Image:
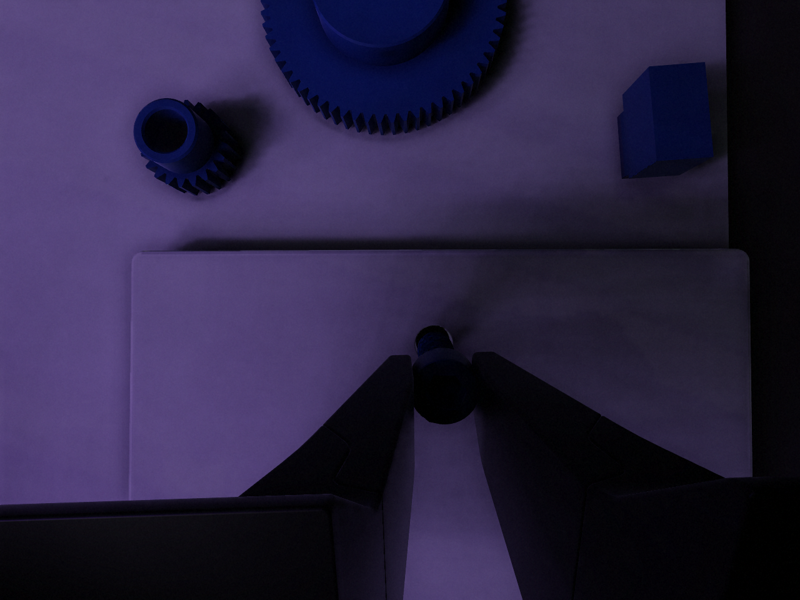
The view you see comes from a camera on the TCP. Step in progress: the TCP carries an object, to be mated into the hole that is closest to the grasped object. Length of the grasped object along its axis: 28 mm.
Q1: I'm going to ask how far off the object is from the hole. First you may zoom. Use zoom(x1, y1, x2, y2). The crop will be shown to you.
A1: zoom(370, 310, 480, 420)
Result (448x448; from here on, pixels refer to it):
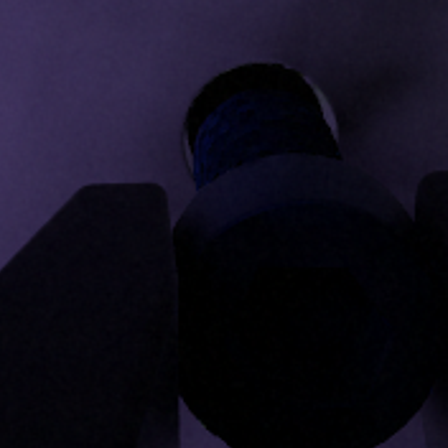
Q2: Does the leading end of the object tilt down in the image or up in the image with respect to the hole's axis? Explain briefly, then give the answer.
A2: Leading end at (263, 154)
20 mm back along its center line: (291, 268)
If it were straight, that would be at (273, 179)
The difference has a component of 89.7 px down in the image
At about 20.81 px/mm, that's 89.7 / 20.81 = 4.3 mm
Its tail end leans asin(4.3 / 20) = 12° that way, so its leading end points up in the image
Answer: up
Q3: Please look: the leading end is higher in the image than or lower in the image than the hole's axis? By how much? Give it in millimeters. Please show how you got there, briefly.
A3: Leading end at (263, 154), hole at (260, 139)
Gap along the axis ≈ 5.3 mm
Pushed straight in, it lands at (261, 149)
Its miss has a component of 9.3 px down in the image
Scale that way ≈ 16.94 px/mm
Offset = 9.3 / 16.94 = 0.5 mm
Answer: lower, 0.5 mm
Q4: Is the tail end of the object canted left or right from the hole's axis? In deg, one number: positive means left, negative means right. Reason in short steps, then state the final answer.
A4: Leading end at (263, 154)
20 mm back along its center line: (291, 268)
If it were straight, that would be at (273, 179)
The difference has a component of 18.2 px right
At about 20.8 px/mm, that's 18.2 / 20.8 = 0.9 mm
Its tail end leans asin(0.9 / 20) = 3° that way, so its leading end points left
Answer: -3
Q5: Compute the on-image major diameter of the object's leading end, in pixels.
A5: 144 px
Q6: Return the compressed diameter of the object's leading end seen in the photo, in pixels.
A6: 138 px
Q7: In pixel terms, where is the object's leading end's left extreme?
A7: (190, 155)
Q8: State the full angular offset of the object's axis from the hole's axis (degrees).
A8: 13°
